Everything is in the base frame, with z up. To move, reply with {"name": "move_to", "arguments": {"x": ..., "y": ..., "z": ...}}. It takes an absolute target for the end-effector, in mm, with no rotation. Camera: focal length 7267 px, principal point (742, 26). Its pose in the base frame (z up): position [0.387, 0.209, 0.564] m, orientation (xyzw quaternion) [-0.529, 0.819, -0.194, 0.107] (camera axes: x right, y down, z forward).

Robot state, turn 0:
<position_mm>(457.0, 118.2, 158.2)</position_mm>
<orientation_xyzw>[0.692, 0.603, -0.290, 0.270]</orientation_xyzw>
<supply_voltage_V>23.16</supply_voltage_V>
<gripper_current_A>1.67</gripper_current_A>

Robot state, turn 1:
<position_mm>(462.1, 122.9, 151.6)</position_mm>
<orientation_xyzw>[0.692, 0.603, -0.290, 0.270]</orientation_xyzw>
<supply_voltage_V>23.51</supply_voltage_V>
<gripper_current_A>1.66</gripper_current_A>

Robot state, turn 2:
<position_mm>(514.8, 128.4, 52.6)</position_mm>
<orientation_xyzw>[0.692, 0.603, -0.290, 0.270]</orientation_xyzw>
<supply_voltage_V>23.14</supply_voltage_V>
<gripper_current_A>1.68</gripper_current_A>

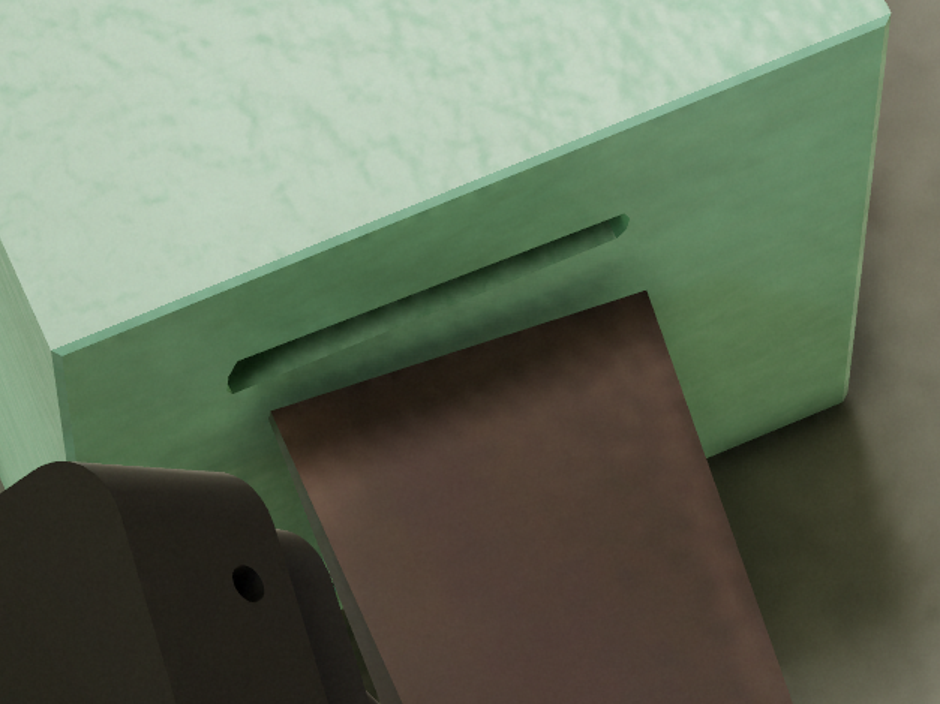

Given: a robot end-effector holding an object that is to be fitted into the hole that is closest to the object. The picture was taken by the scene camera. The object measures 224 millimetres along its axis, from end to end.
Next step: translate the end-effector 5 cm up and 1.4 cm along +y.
{"name": "move_to", "arguments": {"x": 514.8, "y": 142.4, "z": 102.6}}

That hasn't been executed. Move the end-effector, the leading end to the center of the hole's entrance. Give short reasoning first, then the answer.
Now at (514.8, 128.4, 52.6)
Move by (2.5, 1.3, 6.2)
x: 514.8 + 2.5 = 517.3
y: 128.4 + 1.3 = 129.7
z: 52.6 + 6.2 = 58.8
Answer: {"name": "move_to", "arguments": {"x": 517.3, "y": 129.7, "z": 58.8}}

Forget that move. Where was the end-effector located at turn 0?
(457.0, 118.2, 158.2)

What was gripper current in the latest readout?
1.68 A
